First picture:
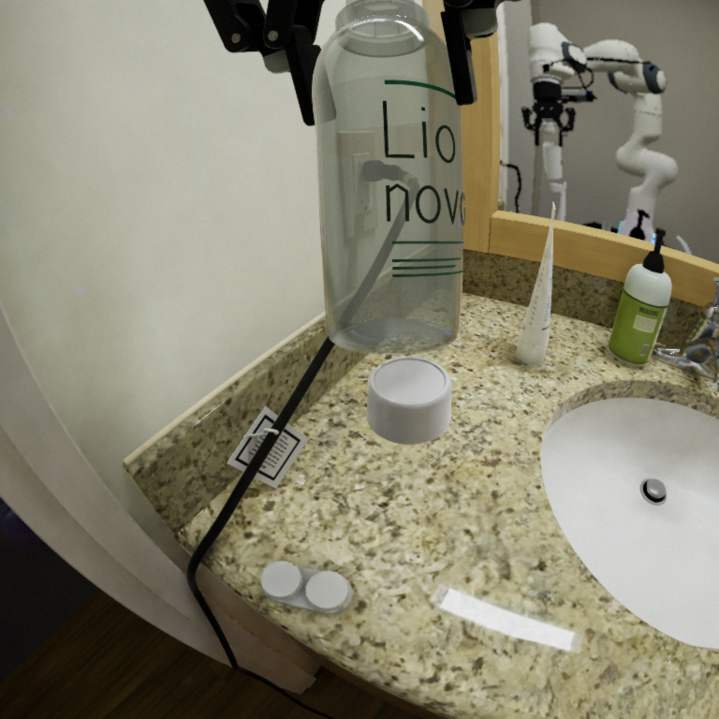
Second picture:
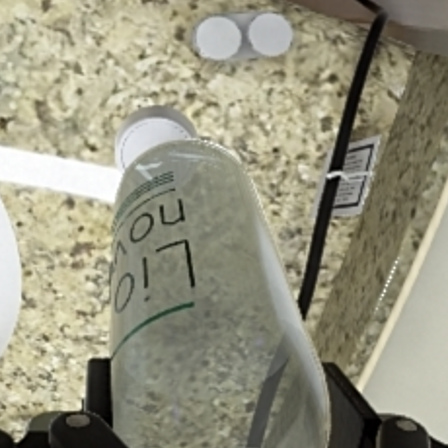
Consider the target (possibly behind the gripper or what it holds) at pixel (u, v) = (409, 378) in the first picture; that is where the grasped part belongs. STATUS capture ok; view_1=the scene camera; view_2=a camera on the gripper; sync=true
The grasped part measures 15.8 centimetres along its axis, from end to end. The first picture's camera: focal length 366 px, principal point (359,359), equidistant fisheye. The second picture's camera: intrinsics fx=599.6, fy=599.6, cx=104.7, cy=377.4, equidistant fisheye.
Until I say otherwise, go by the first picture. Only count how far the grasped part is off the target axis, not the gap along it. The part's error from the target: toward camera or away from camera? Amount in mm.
Away from camera, 17.2 mm.

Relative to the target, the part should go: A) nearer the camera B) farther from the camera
A

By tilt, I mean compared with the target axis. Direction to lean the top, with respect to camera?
Toward the camera.

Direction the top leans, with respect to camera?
Away from the camera.

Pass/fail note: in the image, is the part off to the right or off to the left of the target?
Off to the left
